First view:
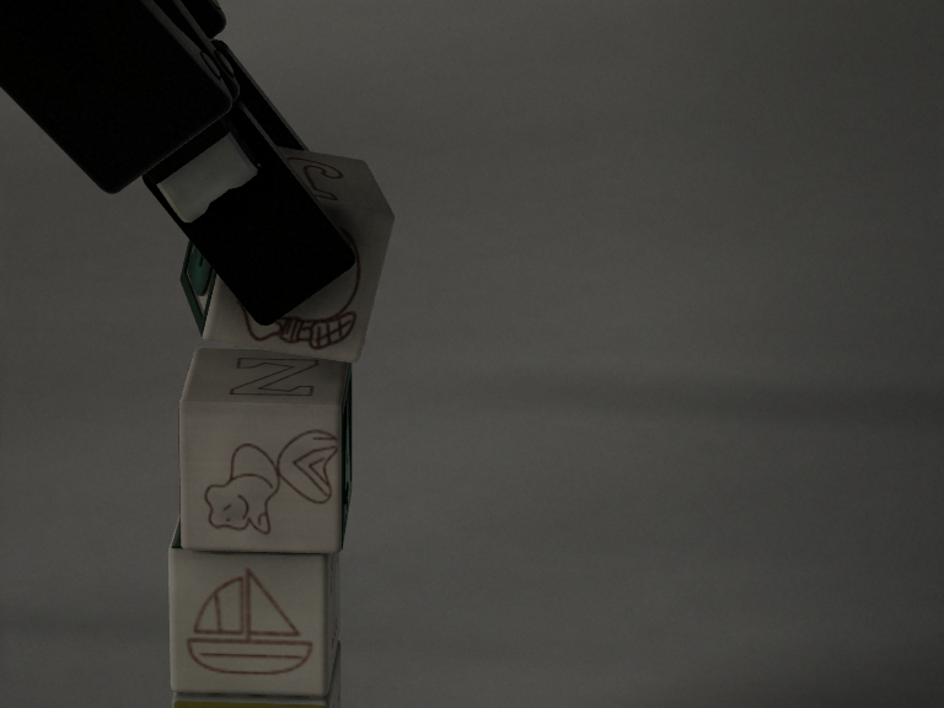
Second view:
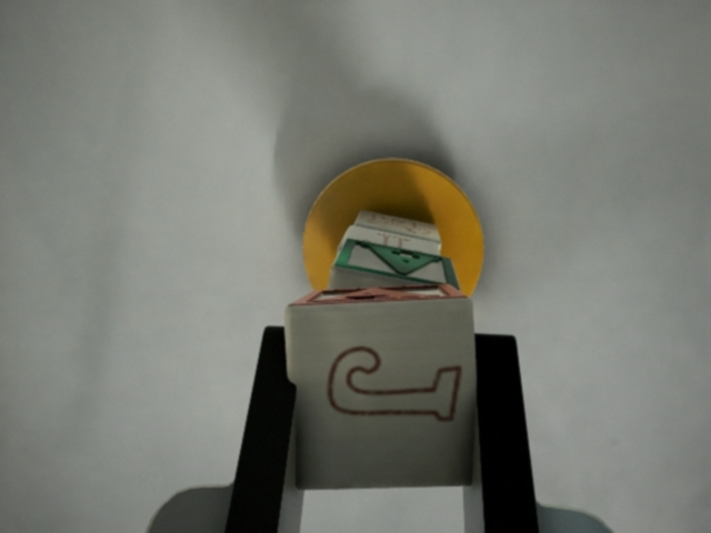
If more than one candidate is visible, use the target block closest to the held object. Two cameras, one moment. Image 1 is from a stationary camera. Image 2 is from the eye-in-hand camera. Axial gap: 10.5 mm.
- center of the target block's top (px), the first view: (266, 374)
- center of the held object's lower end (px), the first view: (267, 323)
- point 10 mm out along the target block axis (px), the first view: (266, 324)
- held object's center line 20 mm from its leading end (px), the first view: (291, 224)
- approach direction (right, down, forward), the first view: [-0.01, 0.94, 0.35]
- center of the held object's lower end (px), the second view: (384, 357)
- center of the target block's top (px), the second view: (383, 339)
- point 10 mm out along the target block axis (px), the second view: (381, 357)
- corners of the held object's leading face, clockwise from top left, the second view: (309, 290), (452, 283), (459, 425), (317, 430)
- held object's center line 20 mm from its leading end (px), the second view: (382, 380)
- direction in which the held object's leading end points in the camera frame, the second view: [0.06, -0.04, 1.00]
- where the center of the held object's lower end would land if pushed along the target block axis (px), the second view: (386, 338)
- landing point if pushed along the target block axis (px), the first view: (268, 375)

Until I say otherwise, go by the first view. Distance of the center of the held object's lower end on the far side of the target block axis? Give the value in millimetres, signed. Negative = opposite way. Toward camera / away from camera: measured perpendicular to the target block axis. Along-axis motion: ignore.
-0.4

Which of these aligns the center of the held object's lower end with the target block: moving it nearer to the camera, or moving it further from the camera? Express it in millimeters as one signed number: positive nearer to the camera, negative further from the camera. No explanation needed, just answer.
-0.4

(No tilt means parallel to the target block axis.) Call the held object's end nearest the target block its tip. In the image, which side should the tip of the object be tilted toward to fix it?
Right

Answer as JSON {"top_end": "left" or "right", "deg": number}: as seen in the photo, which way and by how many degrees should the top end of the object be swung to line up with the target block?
{"top_end": "left", "deg": 13.1}

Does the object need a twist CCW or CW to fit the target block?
It needs a 14.2° twist CW.

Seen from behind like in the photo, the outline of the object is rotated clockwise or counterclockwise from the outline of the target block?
counterclockwise
